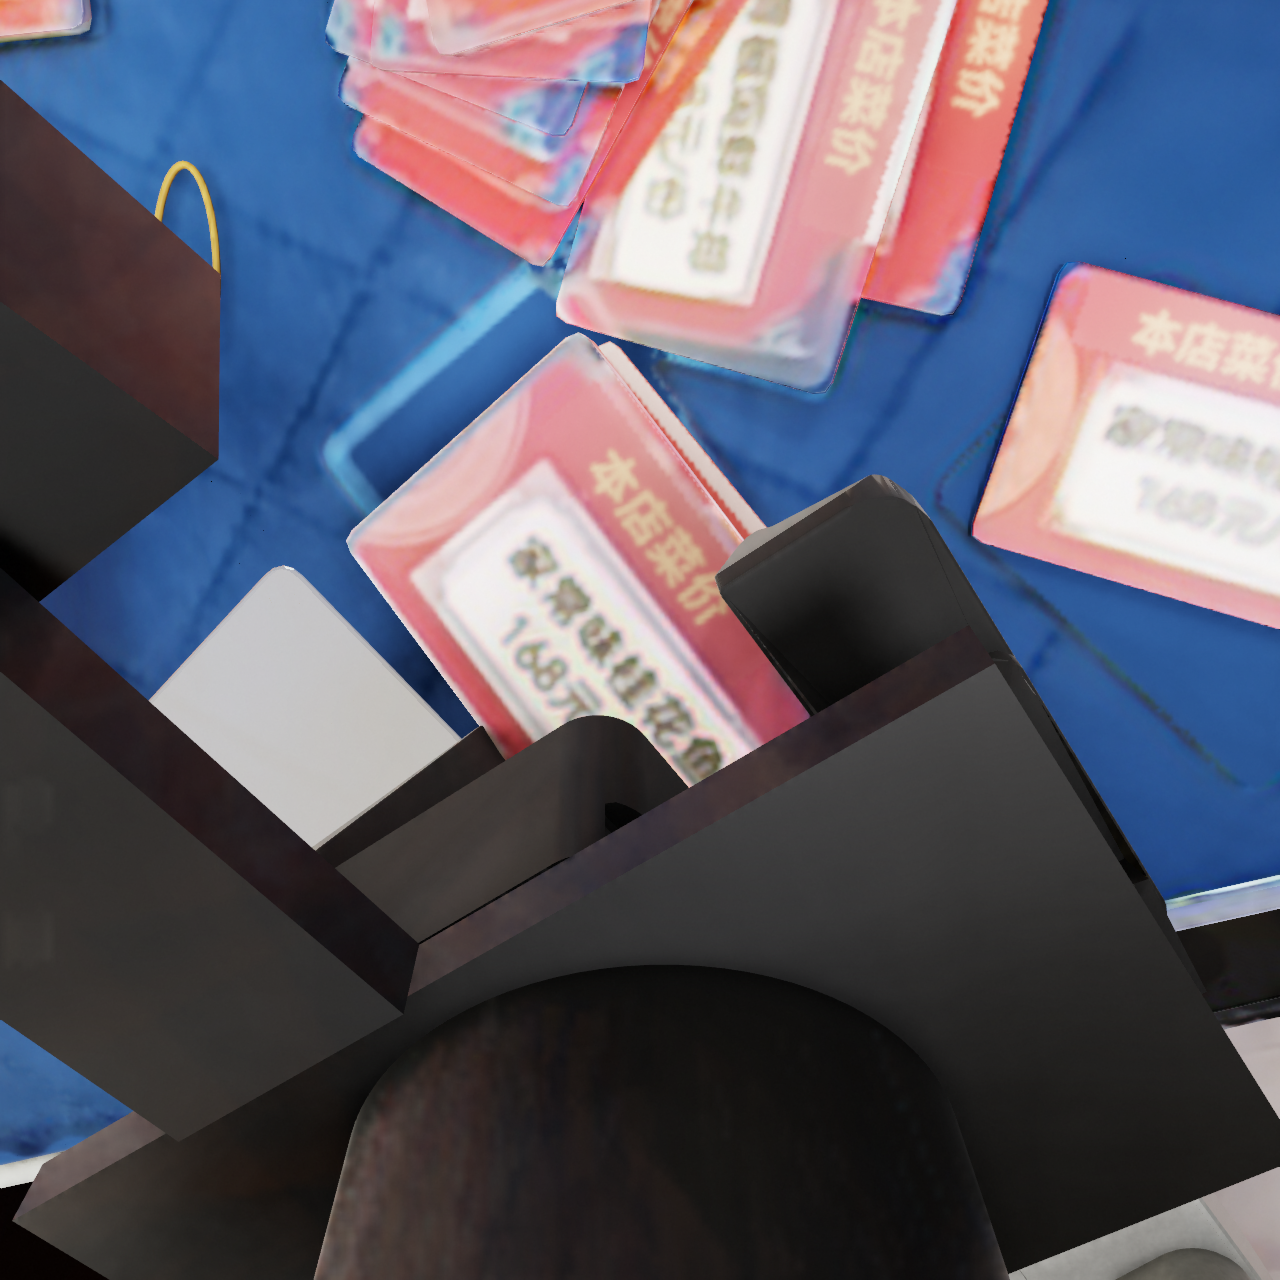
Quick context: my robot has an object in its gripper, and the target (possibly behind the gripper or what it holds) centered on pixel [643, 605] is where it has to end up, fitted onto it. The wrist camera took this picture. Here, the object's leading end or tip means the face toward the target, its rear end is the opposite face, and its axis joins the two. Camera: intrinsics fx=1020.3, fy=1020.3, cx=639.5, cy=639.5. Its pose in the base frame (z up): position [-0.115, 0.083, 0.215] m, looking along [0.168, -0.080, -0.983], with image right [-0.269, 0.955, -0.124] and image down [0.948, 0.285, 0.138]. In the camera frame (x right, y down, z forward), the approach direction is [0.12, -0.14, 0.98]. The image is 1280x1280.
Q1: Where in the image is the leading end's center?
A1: (616, 645)
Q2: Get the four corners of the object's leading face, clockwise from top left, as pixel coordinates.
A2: (349, 538), (584, 328), (913, 763), (646, 937)
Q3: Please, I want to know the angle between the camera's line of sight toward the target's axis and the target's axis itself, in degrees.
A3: 9
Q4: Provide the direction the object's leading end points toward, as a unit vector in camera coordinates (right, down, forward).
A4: [0.24, -0.15, 0.96]
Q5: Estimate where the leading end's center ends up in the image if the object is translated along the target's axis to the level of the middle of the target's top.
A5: (638, 623)
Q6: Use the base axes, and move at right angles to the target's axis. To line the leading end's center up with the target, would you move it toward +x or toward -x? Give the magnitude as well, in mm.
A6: 4.0 mm -x
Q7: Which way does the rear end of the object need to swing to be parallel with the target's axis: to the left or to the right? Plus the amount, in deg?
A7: 7° right
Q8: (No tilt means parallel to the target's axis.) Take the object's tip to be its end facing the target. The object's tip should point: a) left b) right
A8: a
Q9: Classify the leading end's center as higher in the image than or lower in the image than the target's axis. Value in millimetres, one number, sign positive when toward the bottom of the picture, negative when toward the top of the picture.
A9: 3.8
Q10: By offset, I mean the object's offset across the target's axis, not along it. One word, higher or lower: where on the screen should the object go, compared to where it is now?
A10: higher
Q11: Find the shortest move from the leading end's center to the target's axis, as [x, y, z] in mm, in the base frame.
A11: [-4.0, -0.1, 0.0]
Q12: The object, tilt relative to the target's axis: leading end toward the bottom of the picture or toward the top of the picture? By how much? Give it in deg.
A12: 1° up
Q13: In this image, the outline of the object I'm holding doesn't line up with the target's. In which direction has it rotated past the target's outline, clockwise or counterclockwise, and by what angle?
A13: Clockwise, 2°.
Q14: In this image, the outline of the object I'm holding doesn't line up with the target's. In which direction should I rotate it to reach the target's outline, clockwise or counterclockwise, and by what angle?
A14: Counterclockwise, 2°.
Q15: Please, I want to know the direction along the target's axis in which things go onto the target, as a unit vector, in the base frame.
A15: [0.00, 0.00, -1.00]
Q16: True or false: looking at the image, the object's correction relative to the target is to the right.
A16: True
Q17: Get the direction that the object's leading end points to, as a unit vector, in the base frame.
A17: [-0.05, 0.11, -0.99]
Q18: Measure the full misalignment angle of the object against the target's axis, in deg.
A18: 7
